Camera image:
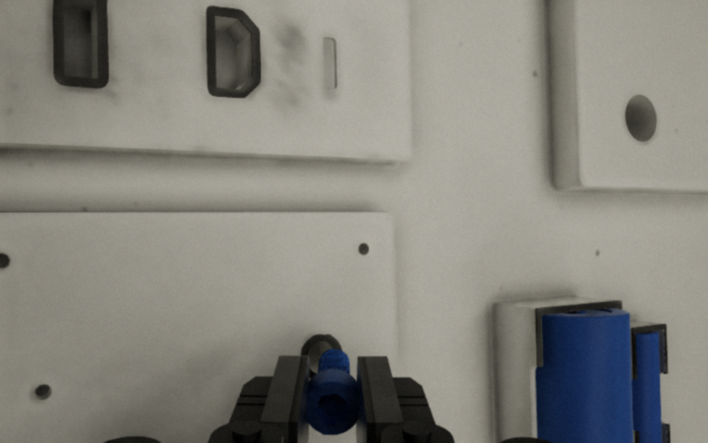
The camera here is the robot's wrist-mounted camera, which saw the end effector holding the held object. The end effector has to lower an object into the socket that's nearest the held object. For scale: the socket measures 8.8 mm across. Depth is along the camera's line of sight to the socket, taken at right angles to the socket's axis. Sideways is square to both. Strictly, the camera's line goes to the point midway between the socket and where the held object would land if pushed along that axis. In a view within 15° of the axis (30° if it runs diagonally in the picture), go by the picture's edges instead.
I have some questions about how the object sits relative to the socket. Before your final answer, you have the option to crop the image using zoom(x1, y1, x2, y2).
zoom(250, 260, 420, 430)
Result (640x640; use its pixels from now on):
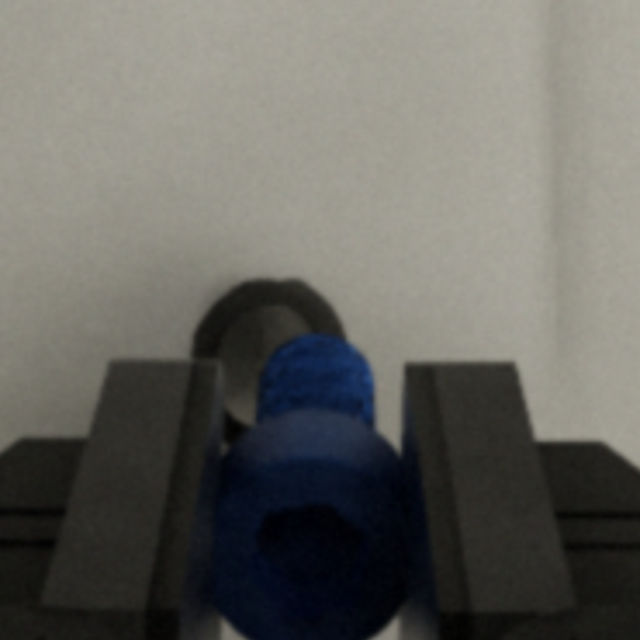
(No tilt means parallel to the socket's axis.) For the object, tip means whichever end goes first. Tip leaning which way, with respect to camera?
Away from the camera.
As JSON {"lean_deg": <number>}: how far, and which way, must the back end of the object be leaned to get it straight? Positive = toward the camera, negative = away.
{"lean_deg": -22}
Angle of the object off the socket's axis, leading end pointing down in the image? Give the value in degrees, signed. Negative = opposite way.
-19
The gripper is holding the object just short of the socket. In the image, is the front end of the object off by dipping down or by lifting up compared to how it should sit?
up
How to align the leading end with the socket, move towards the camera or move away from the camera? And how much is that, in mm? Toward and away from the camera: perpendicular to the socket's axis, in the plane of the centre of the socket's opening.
Towards, 1 mm
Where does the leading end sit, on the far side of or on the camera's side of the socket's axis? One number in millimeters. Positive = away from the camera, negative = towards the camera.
1
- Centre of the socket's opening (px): (270, 366)
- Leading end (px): (316, 386)
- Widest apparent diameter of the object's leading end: 117 px
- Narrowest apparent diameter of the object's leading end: 111 px
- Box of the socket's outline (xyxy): [214, 305, 324, 428]
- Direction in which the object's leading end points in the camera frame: [-0.03, -0.15, 0.99]
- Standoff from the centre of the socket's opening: 6 mm
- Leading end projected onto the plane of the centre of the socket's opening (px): (275, 372)
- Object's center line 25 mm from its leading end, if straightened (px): (503, 448)
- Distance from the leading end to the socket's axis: 1 mm
